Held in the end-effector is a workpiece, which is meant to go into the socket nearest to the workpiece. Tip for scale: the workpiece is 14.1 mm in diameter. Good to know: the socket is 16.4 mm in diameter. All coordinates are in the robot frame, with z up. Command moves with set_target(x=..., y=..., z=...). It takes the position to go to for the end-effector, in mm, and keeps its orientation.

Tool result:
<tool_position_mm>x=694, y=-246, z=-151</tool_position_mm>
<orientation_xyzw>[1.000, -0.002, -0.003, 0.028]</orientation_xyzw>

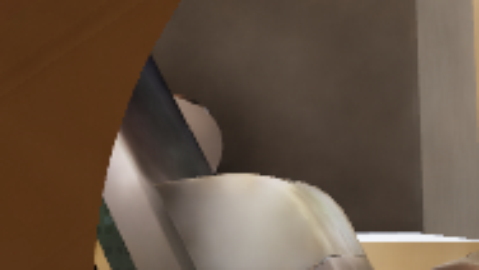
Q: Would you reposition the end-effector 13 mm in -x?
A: set_target(x=681, y=-246, z=-151)

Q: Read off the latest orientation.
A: [1.000, -0.002, -0.003, 0.028]
